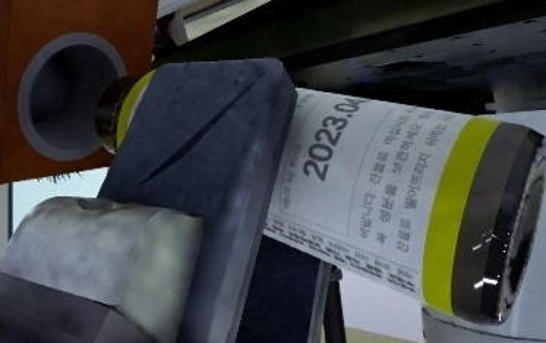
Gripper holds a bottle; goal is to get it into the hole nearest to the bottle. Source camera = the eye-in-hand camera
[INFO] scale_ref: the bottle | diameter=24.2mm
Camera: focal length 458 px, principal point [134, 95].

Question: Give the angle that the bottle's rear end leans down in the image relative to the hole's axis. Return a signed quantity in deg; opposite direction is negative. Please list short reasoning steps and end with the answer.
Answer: Leading end at [127, 115]
50 mm back along its center line: [350, 180]
If it were straight, that would be at [344, 195]
The difference has a component of 16.4 px up in the image
At about 6.87 px/mm, that's 16.4 / 6.87 = 2.4 mm
Its rear end leans asin(2.4 / 50) = 3° that way, so its leading end points down in the image
Answer: -3
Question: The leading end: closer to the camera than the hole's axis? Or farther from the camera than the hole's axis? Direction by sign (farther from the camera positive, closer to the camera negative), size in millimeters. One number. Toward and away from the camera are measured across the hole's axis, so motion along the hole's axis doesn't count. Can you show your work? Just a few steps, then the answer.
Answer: Leading end at [127, 115], hole at [77, 98]
Gap along the axis ≈ 14.7 mm
Pushed straight in, it lands at [90, 101]
Its miss has a component of 13.0 px farther from the camera
Scale that way ≈ 3.27 px/mm
Offset = 13.0 / 3.27 = 4.0 mm
Answer: 4.0
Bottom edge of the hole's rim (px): [58, 148]
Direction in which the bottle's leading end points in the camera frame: [-0.66, -0.16, 0.73]
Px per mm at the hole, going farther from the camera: 3.4
